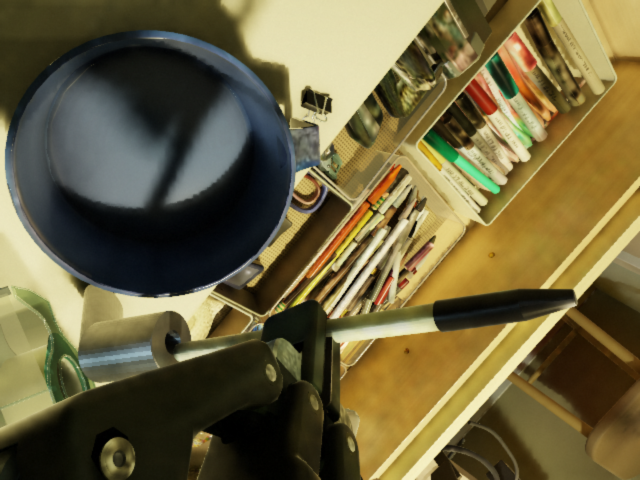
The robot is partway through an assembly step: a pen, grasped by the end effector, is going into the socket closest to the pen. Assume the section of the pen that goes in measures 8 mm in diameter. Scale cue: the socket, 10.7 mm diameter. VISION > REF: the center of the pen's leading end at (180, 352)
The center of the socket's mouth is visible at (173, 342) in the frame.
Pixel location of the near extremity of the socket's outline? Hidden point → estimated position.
(164, 343)

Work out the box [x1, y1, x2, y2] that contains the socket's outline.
[165, 329, 180, 354]

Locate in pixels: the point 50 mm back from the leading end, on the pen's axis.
(266, 340)

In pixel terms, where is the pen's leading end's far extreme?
(188, 351)

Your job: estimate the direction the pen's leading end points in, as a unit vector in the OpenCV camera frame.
[-0.80, 0.23, 0.56]

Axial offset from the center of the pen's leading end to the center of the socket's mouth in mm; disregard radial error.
3.5 mm

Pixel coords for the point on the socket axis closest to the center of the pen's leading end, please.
(179, 341)

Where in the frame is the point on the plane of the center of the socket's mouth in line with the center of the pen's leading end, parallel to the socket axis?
(173, 353)

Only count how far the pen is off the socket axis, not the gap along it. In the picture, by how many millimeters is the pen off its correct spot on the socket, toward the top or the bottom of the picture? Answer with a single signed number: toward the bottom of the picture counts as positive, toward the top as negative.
+4.7 mm

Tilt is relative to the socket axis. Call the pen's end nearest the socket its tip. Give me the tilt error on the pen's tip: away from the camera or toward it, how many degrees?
Away from the camera, 17°

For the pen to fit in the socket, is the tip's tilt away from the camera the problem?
Yes
